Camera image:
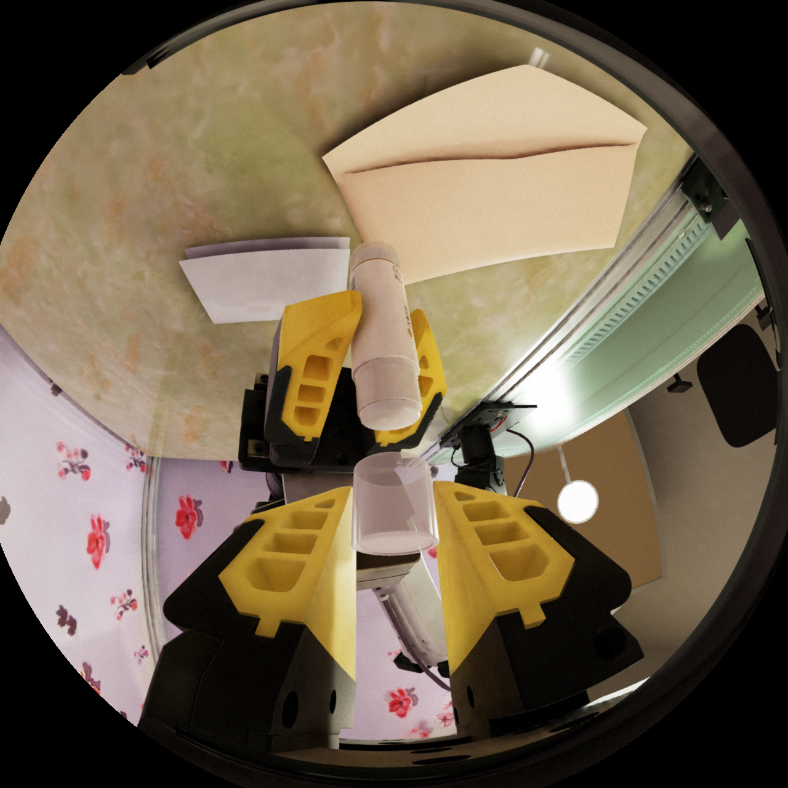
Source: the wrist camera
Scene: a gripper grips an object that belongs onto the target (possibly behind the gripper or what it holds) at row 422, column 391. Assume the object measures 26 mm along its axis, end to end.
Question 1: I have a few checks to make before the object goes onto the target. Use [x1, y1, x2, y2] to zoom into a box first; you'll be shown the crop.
[280, 340, 500, 560]
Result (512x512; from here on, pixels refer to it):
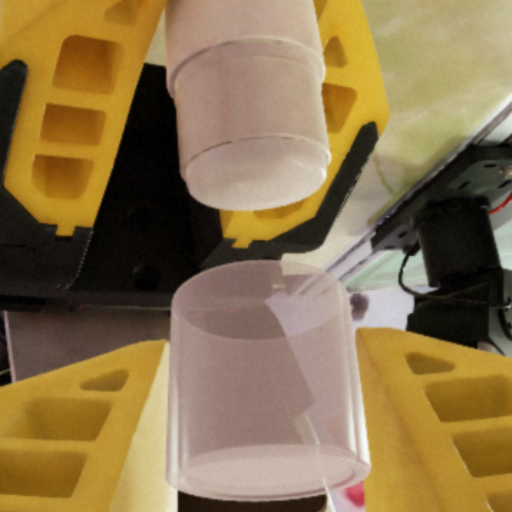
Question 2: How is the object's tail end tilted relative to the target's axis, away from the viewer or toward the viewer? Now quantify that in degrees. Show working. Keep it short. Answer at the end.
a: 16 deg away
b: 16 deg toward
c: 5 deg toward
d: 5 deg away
If it were straight, the object would be seen about 78° from end-on
It's seen about 62° from end-on
Its tail end leans 78 - 62 = 16° toward the viewer, so its leading end points away from the viewer
Final answer: b
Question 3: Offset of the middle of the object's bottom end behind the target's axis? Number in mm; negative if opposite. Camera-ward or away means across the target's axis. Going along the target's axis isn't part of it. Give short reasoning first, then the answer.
Leading end at [260, 304], target at [259, 191]
Gap along the axis ≈ 15.8 mm
Pushed straight on, it lands at [247, 203]
Its miss has a component of 10.3 px away from the viewer
Scale that way ≈ 2.42 px/mm
Offset = 10.3 / 2.42 = 4.3 mm
Final answer: 4.3
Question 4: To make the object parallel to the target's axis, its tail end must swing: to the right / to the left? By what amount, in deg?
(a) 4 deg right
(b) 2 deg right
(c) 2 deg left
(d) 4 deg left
a
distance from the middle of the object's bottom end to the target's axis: 4.7 mm
